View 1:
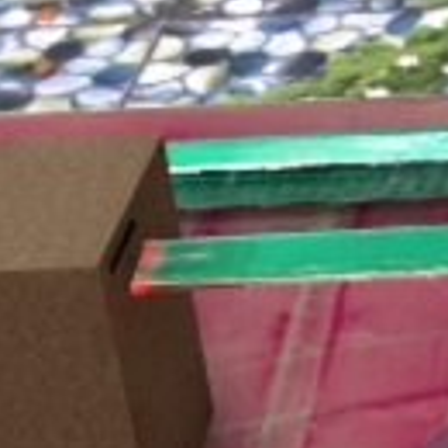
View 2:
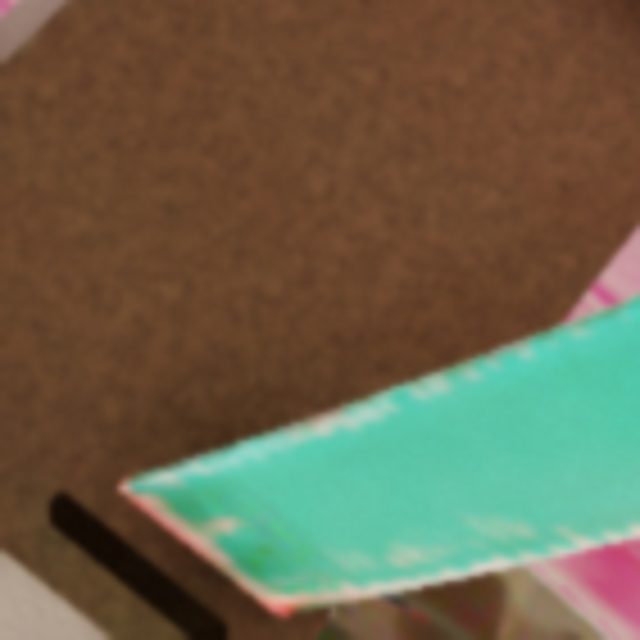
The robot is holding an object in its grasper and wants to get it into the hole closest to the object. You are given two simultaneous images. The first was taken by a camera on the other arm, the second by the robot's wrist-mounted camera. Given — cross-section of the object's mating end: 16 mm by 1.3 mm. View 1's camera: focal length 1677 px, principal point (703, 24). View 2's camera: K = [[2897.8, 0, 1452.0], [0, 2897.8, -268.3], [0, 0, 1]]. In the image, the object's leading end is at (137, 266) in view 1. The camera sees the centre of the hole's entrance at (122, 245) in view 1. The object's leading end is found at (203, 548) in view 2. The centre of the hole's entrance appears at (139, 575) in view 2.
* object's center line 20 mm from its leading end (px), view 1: (253, 259)
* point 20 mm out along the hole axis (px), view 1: (236, 239)
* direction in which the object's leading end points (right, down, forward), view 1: [-0.99, 0.05, -0.10]
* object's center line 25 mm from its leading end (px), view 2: (323, 502)
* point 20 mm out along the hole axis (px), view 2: (239, 558)
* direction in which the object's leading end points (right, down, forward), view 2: [-0.63, 0.32, 0.71]
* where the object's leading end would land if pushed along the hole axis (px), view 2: (190, 550)
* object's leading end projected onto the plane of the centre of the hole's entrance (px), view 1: (123, 267)

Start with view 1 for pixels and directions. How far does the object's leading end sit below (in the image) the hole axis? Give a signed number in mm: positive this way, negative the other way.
4

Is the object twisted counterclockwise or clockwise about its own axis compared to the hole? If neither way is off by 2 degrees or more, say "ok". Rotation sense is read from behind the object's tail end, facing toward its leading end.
ok

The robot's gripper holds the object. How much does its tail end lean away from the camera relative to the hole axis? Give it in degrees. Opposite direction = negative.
3.8

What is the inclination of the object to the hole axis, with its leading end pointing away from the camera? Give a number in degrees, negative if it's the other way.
-3.8

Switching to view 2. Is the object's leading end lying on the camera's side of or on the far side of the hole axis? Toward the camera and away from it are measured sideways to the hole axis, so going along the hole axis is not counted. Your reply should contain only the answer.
far side

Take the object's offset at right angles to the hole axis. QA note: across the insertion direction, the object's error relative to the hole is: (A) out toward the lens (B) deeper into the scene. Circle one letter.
B
